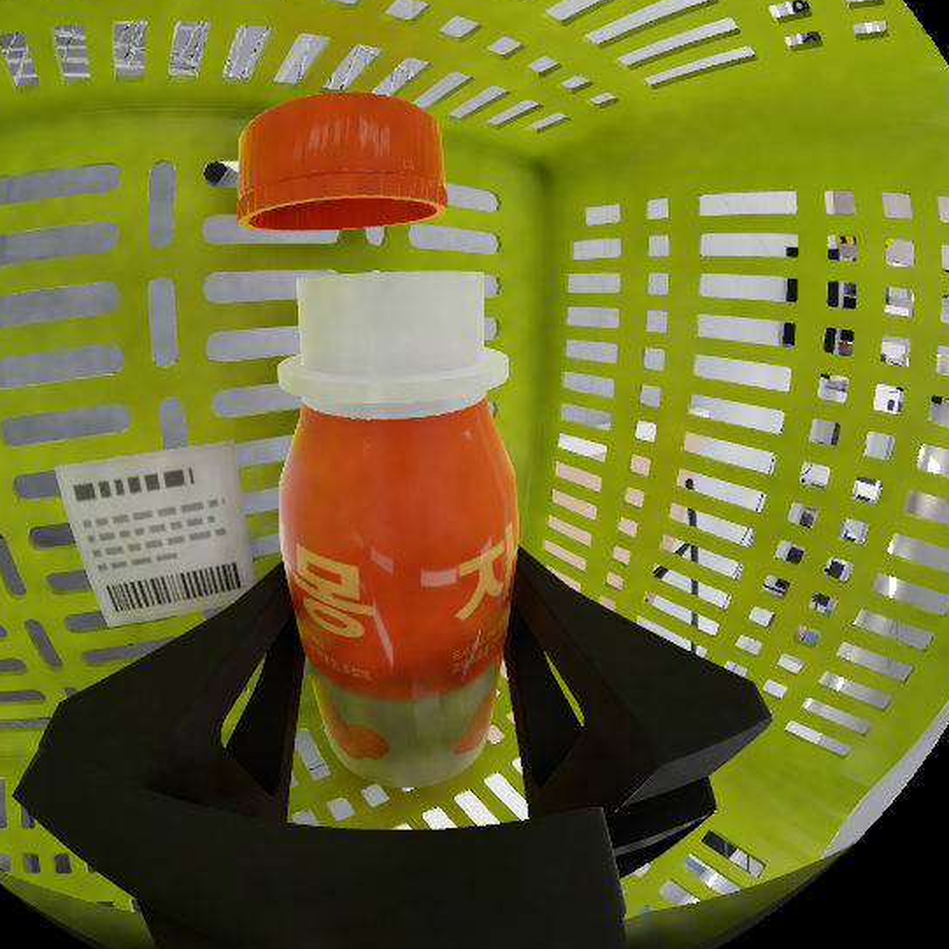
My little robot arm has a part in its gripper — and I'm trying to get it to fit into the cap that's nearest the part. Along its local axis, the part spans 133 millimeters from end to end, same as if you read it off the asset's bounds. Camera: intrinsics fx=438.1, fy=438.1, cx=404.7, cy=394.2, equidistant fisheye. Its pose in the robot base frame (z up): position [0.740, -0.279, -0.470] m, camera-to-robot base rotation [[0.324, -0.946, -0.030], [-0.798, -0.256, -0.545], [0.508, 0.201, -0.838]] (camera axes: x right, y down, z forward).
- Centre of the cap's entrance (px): (342, 216)
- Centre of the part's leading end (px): (390, 274)
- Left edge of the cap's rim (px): (250, 225)
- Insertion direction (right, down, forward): [-0.04, -0.97, -0.25]
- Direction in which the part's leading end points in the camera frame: [-0.03, -0.97, -0.25]
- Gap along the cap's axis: 11.7 mm
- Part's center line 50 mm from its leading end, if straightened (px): (402, 518)
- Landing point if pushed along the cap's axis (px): (387, 211)

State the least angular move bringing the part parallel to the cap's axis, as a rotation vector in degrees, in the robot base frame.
[0, 0, 1]

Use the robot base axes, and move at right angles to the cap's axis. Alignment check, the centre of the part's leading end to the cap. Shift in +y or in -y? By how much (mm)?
+y, 5.6 mm

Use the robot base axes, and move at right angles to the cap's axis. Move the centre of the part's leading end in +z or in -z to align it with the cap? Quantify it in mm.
-z, 6.2 mm

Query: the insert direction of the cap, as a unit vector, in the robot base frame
[0.91, 0.42, -0.01]

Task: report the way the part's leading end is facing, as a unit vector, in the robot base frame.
[0.91, 0.41, 0.00]

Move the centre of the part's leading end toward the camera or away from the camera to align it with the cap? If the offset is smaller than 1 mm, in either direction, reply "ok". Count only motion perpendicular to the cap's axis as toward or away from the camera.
Away

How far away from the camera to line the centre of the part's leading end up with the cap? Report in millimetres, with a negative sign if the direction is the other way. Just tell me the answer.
2.9
